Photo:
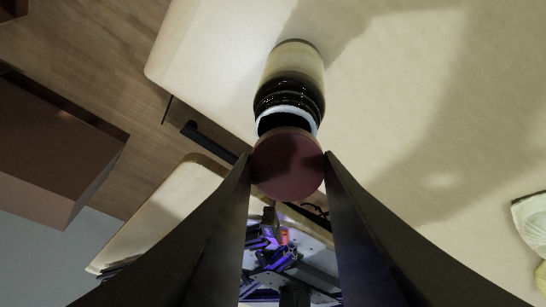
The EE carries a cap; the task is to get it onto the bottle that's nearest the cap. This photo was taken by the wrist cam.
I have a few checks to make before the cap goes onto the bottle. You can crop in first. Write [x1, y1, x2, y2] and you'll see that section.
[210, 60, 370, 220]
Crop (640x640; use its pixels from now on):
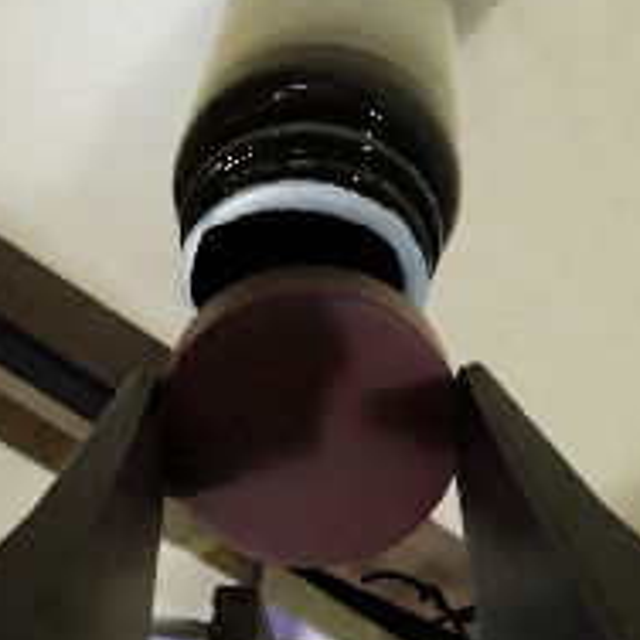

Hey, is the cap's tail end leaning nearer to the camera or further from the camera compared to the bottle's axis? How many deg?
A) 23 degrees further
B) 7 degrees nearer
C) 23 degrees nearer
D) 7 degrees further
C

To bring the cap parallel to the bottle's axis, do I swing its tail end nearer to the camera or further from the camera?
Further

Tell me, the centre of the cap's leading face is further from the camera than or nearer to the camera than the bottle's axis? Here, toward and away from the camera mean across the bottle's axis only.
Further

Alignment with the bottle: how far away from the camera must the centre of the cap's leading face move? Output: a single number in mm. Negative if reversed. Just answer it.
-9.0

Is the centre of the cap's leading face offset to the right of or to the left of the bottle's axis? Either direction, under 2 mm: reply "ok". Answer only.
Right

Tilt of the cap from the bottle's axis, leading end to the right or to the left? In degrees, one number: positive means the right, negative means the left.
-3

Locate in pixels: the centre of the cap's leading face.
(308, 404)

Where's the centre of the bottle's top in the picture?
(301, 291)

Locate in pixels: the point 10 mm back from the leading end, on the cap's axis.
(308, 434)

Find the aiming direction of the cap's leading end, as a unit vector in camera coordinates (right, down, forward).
[0.05, -0.36, 0.93]

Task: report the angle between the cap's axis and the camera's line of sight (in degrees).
23

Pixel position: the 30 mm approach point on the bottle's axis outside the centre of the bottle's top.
(279, 447)

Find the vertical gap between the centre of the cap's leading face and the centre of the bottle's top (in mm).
13.7

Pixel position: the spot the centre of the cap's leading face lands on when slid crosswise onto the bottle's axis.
(292, 355)

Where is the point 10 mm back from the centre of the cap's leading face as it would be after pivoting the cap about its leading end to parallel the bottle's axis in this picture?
(301, 458)
